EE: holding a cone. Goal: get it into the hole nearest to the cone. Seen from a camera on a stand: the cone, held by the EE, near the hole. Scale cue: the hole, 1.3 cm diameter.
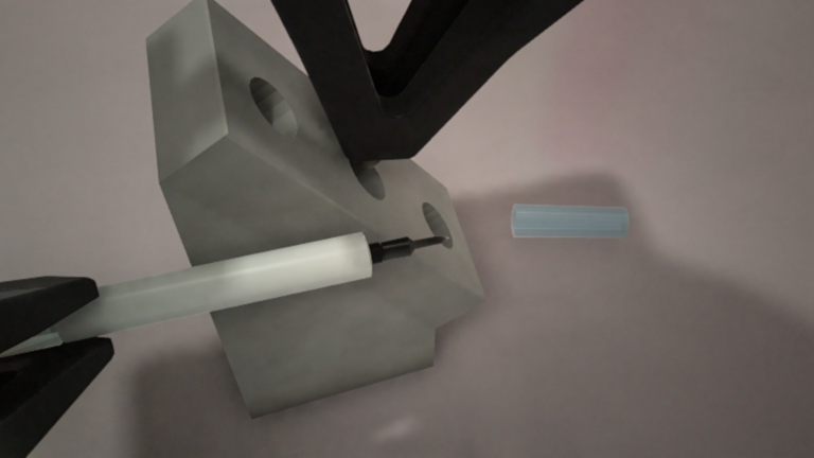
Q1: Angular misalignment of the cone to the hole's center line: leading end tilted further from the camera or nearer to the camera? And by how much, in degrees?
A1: further, 8°
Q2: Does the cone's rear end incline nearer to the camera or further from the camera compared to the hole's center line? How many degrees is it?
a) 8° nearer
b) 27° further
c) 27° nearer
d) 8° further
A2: a
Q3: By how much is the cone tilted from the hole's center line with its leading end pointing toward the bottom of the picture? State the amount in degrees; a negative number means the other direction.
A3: 7
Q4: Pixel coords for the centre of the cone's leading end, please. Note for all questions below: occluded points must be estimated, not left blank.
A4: [360, 153]
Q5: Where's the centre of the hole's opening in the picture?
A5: [366, 174]
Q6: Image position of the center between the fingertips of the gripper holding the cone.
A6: [374, 138]
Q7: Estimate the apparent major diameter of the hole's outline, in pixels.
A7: 61 px
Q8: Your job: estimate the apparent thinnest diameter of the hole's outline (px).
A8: 21 px
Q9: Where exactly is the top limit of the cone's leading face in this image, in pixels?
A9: [348, 139]
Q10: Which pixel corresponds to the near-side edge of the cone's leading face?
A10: [352, 158]
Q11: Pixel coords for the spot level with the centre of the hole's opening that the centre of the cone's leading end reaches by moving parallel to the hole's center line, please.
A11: [356, 156]
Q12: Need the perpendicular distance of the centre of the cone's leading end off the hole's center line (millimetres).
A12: 4.4 mm
